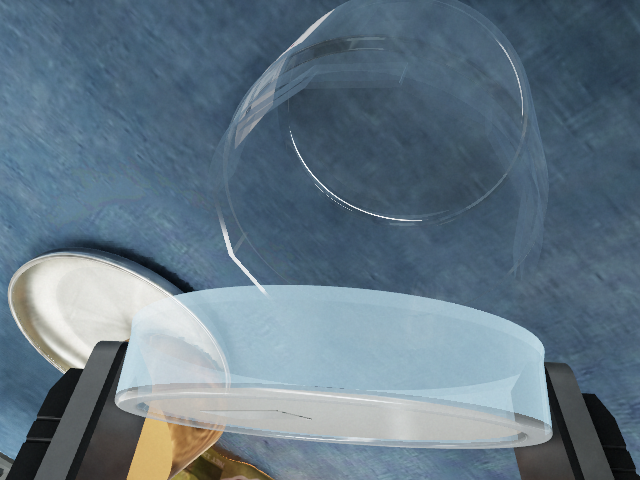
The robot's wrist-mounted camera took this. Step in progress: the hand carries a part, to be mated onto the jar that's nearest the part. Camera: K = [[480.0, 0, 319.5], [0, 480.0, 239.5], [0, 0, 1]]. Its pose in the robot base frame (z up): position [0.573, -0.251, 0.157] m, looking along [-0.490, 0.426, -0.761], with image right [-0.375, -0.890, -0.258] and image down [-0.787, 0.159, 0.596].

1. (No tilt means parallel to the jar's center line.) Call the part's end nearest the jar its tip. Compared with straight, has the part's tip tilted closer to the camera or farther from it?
Closer to the camera.
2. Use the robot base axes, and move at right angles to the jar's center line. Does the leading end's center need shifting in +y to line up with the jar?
no
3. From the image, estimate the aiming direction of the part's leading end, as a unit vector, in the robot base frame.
[0.46, -0.02, -0.89]
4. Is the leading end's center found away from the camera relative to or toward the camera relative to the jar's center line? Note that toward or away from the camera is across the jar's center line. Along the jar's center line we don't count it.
away
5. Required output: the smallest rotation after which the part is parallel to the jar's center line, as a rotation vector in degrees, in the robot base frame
[1, 27, 0]
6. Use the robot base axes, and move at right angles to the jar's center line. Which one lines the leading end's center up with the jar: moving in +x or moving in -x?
+x
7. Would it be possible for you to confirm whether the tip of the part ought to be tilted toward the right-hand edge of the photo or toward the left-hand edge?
It ought to be tilted toward the right-hand edge.
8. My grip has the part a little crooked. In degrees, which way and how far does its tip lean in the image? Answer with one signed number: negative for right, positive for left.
14°
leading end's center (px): (333,355)
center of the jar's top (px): (360,236)
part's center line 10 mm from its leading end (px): (330,403)
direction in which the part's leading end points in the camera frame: [0.07, -0.89, 0.44]
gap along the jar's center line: 25.3 mm
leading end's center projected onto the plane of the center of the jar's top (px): (356,278)
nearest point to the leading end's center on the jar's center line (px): (335,311)
